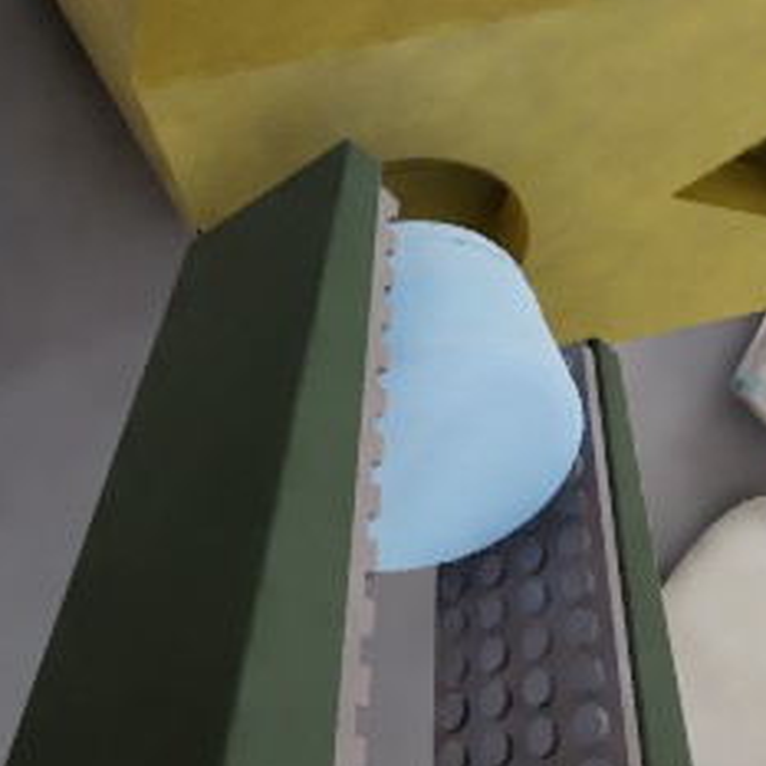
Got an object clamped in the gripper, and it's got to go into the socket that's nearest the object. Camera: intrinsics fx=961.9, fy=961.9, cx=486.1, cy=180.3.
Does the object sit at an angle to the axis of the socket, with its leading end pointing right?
No
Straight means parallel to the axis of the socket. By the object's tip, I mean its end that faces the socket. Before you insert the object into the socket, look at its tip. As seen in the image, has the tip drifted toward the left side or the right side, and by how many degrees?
The left side, 5 degrees
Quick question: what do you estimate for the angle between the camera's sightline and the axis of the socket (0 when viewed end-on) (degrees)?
48
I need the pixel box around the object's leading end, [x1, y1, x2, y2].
[249, 219, 530, 442]
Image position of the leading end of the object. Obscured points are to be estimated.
(394, 338)
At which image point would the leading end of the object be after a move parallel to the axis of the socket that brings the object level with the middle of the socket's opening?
(377, 228)
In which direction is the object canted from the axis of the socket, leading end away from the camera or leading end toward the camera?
Away
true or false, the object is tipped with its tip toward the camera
false
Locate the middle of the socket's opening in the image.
(406, 252)
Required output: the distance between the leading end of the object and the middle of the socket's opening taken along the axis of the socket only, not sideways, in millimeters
16.9
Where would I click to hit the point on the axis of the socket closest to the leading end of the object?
(426, 361)
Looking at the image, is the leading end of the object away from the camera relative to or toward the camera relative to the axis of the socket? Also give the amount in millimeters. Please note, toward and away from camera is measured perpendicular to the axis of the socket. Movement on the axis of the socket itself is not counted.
5.3 mm toward
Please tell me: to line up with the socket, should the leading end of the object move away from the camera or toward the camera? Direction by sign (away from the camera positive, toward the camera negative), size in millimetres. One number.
5.3
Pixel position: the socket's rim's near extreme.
(391, 160)
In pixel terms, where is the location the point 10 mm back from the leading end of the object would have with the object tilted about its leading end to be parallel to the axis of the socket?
(407, 415)
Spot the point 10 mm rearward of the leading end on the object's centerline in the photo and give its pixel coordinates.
(414, 402)
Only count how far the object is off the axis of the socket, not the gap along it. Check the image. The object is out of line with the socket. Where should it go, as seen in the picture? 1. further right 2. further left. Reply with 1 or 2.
1
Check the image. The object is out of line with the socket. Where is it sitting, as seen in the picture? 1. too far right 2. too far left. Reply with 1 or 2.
2
